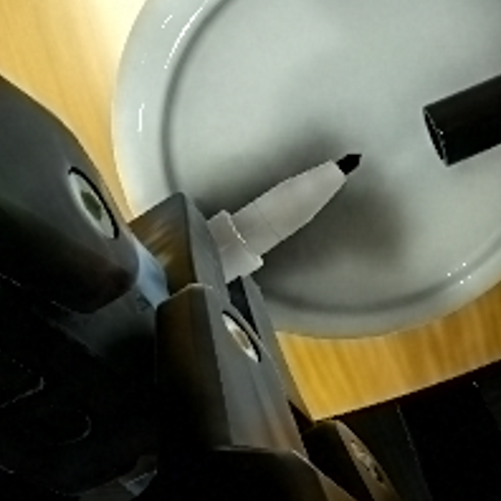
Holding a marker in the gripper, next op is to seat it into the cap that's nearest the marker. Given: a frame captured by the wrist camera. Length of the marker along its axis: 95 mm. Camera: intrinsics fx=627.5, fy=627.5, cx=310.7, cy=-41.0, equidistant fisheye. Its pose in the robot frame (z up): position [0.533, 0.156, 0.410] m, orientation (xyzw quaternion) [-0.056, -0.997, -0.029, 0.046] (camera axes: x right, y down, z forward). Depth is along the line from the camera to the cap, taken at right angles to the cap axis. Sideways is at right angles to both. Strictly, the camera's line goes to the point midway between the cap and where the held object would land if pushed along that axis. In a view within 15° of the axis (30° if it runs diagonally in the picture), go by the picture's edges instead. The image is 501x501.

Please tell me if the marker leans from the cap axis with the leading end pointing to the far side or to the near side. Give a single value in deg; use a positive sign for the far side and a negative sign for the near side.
5
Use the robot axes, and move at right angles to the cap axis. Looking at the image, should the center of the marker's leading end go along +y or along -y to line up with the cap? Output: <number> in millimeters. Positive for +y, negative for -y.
1.5
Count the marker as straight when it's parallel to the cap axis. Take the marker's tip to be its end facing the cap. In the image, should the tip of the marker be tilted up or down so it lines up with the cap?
down
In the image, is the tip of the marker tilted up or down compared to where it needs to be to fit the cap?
up
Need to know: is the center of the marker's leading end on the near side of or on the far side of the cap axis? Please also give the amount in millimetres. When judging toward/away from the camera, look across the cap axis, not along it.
Can't tell exactly from this view: somewhere between 7.0 mm to the near side and 4.0 mm to the far side. I'd look again from closer, or from another side.
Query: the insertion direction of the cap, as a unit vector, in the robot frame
[-0.97, -0.24, 0.01]
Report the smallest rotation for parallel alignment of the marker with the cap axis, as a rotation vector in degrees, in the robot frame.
[-3, 10, -13]
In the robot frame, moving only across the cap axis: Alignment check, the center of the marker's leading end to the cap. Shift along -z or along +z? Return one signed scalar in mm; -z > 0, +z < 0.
-0.8
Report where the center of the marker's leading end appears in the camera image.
(361, 153)
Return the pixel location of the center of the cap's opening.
(434, 137)
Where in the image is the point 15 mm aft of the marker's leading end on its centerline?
(278, 213)
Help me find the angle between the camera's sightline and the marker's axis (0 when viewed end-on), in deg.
83
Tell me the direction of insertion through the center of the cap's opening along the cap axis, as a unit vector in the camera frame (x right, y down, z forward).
[0.94, -0.35, 0.06]
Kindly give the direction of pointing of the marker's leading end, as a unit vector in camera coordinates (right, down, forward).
[0.81, -0.54, 0.23]
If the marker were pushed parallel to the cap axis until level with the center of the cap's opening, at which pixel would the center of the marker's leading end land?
(430, 126)
